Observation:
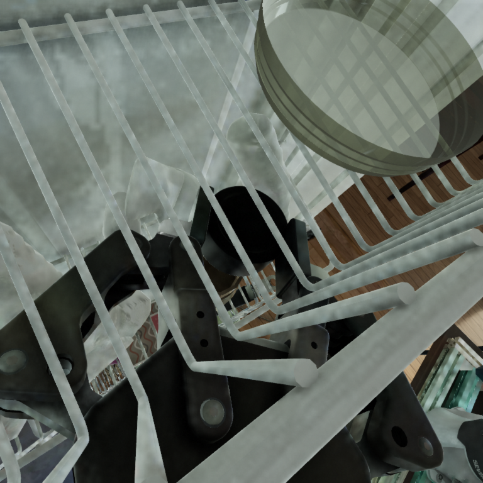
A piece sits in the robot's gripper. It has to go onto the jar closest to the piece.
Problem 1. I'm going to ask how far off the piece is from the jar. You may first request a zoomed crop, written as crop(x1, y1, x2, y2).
crop(160, 170, 320, 330)
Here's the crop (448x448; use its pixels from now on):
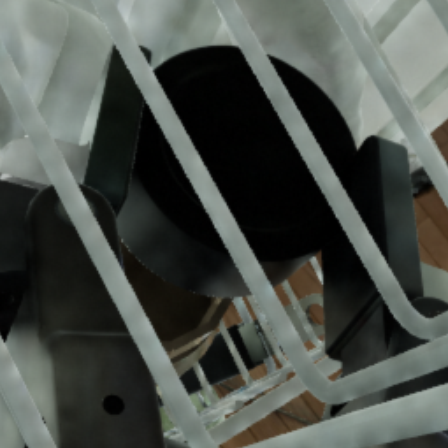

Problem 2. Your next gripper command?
Swing the piece's rear end 5 degrees left and 6 degrees toward the bottom of the picture, pivoting on its lower end. Move the piece 0.0085 m left and 0.0087 m toward the bottom of the picture. Then push it straight on.

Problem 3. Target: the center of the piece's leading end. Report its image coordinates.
(213, 191)

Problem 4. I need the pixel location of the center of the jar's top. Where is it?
(150, 258)

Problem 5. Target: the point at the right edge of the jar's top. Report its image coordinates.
(241, 266)

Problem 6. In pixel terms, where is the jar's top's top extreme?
(153, 171)

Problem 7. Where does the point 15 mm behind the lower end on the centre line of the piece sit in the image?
(242, 154)

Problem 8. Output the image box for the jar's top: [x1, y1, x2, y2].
[57, 173, 239, 350]

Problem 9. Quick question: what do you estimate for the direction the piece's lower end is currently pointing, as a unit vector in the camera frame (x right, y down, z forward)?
[-0.35, 0.44, 0.82]

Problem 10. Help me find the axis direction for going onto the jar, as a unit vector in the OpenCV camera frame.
[-0.27, 0.35, 0.90]

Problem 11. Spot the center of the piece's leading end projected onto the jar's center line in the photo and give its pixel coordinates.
(169, 229)

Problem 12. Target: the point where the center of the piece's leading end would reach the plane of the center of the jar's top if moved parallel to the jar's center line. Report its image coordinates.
(191, 223)
